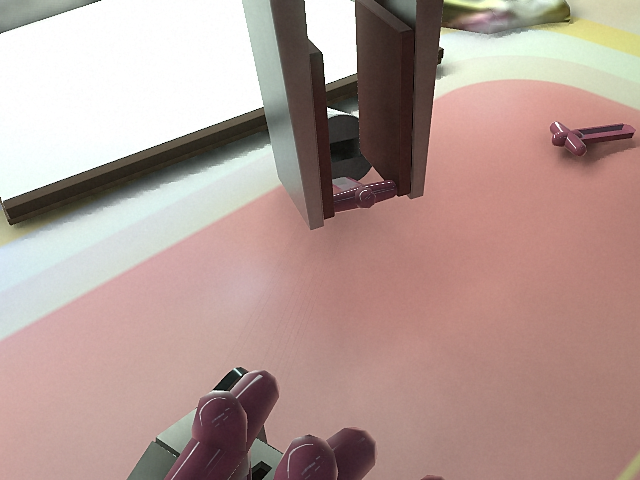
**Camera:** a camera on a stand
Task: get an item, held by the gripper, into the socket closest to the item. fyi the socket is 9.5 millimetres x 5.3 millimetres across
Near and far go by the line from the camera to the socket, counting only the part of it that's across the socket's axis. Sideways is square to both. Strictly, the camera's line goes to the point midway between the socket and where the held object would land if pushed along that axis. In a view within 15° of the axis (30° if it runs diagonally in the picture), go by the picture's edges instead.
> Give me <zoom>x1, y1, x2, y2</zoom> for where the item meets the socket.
<zoom>280, 100, 420, 240</zoom>
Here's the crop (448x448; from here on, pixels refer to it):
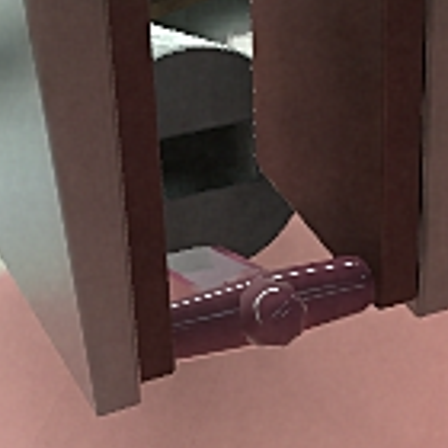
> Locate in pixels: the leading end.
[180, 263]
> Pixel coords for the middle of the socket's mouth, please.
[201, 161]
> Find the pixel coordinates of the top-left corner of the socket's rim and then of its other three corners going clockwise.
[144, 142], [248, 120], [257, 179], [155, 202]
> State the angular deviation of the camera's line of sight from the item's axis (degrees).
16.0 degrees
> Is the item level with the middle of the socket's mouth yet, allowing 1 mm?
no
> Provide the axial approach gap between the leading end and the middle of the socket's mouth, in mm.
3.2 mm
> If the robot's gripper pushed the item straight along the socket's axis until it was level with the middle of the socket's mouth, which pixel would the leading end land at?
[172, 257]
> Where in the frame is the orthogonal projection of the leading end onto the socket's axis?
[210, 166]
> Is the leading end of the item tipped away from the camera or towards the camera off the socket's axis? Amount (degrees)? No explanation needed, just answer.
away, 1.3 degrees
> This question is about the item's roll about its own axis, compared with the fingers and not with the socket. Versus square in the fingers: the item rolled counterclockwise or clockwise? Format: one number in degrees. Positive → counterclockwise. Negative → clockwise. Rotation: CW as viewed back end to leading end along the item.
-0.8
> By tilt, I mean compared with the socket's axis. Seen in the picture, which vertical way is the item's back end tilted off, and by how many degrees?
Up, 1.9°
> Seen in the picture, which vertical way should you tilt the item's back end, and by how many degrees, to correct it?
Down, 1.9°
